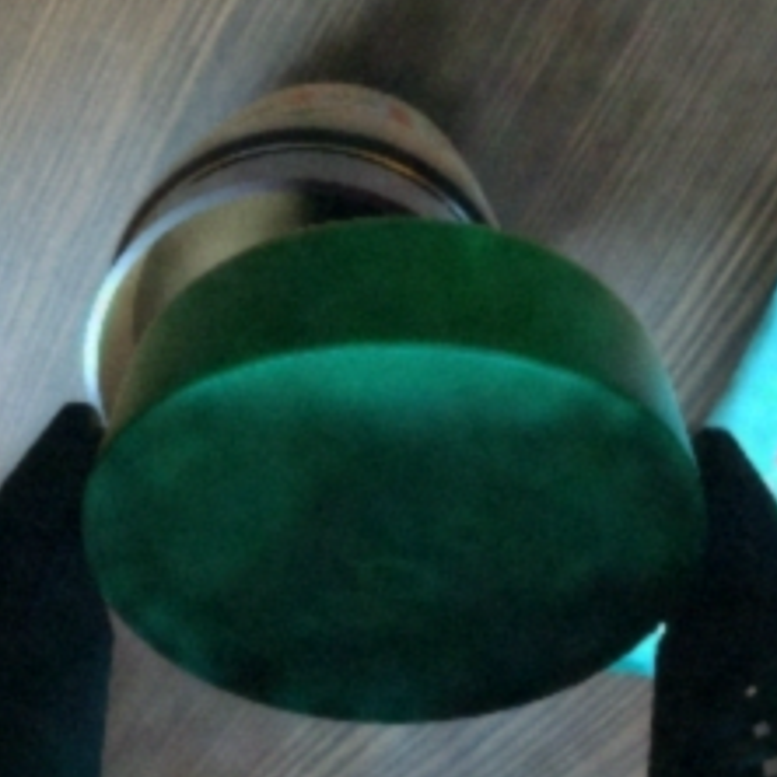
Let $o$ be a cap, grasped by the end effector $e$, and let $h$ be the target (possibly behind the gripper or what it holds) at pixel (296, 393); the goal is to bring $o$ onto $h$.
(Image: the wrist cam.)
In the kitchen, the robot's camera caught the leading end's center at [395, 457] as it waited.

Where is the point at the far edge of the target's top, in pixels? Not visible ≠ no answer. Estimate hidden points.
[286, 565]

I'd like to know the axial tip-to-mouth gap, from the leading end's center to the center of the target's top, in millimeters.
12 mm

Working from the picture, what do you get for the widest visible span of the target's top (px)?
435 px

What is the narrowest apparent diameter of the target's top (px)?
383 px

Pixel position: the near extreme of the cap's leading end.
[427, 216]

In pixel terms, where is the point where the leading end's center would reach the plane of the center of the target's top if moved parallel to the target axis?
[393, 411]

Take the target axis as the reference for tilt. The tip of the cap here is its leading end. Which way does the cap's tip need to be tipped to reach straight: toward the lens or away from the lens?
Away from the lens, by 14°.

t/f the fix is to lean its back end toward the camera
true

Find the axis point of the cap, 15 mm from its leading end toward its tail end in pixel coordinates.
[393, 553]

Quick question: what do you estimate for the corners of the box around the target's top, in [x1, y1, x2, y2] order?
[84, 179, 518, 565]

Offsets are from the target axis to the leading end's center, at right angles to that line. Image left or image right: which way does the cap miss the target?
Image right

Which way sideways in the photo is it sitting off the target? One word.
right

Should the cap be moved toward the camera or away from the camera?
toward the camera
